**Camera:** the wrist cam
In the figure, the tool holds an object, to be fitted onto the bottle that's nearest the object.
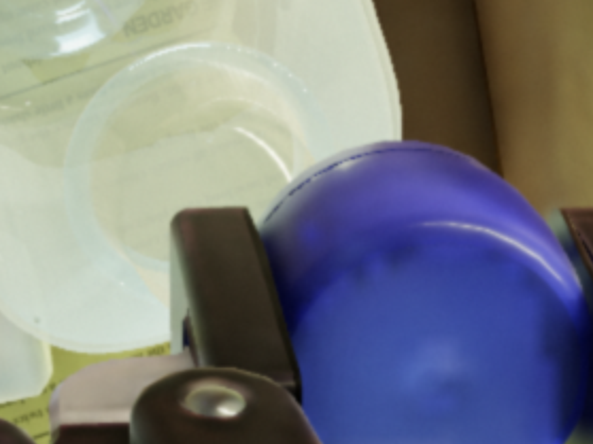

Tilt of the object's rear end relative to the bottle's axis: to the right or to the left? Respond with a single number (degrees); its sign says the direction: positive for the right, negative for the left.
-6
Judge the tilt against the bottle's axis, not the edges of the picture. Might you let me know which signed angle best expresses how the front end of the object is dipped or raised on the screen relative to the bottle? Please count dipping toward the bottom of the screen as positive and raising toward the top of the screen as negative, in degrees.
-3°
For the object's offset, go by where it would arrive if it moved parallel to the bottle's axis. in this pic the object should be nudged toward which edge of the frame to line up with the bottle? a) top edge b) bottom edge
b
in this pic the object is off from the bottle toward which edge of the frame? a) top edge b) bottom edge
a
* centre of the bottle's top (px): [233, 229]
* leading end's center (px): [386, 278]
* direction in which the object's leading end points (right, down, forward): [-0.03, -0.43, 0.90]
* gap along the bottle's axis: 28 mm
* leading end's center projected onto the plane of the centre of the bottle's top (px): [313, 189]
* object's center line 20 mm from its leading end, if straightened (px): [453, 359]
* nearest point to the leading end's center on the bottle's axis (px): [294, 323]
